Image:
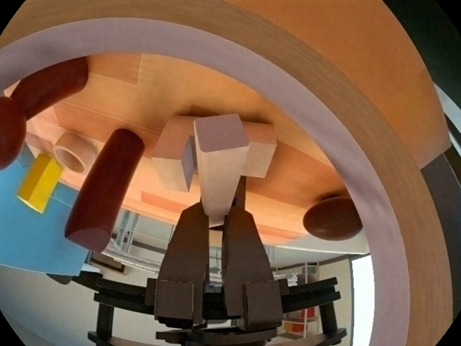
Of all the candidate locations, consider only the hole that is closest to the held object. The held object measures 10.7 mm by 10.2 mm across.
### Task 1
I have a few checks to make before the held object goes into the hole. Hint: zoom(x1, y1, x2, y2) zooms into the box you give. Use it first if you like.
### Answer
zoom(150, 160, 250, 260)
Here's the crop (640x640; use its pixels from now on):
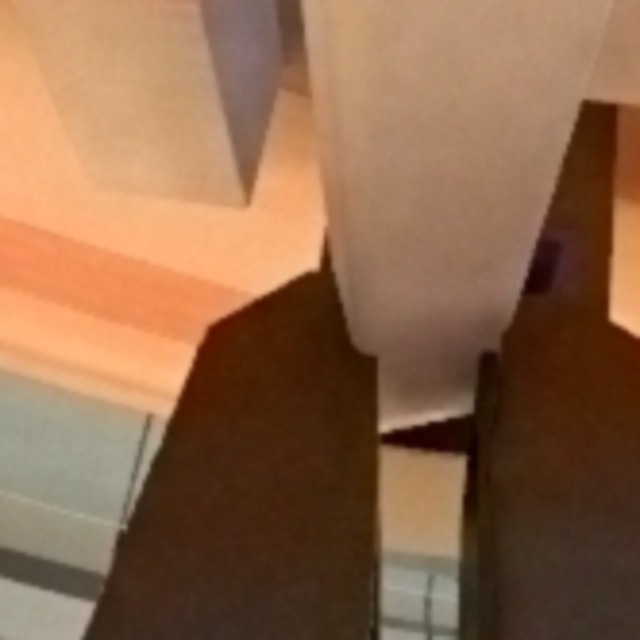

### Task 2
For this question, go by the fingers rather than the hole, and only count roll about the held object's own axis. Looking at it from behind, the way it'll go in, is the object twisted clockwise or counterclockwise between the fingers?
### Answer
counterclockwise

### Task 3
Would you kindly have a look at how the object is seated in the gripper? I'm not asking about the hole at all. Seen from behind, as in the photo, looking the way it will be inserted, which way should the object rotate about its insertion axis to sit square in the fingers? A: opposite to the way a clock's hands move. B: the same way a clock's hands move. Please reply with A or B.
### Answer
B

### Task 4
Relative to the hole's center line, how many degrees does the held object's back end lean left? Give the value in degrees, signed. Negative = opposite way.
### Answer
0

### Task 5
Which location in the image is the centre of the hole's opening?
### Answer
(484, 296)

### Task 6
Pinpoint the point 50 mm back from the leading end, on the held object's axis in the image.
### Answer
(434, 87)

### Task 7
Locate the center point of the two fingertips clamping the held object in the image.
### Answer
(424, 333)

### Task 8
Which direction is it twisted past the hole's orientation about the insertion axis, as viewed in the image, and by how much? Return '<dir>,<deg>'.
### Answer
counterclockwise,20

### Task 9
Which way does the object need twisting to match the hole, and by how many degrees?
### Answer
Clockwise, 20°

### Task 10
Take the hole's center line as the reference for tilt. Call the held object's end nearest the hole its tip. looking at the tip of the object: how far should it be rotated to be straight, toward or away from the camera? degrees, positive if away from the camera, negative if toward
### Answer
-7°

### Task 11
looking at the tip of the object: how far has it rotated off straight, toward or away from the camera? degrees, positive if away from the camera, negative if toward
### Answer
+7°

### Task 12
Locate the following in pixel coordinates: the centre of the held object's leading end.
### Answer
(412, 368)

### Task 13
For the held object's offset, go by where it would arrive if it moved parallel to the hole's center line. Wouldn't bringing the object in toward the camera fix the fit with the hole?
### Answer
No

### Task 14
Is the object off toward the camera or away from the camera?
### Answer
toward the camera

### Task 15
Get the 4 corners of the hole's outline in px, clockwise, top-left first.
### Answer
(417, 223), (564, 242), (555, 372), (399, 353)

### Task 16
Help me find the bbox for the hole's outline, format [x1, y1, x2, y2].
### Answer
[399, 223, 564, 372]
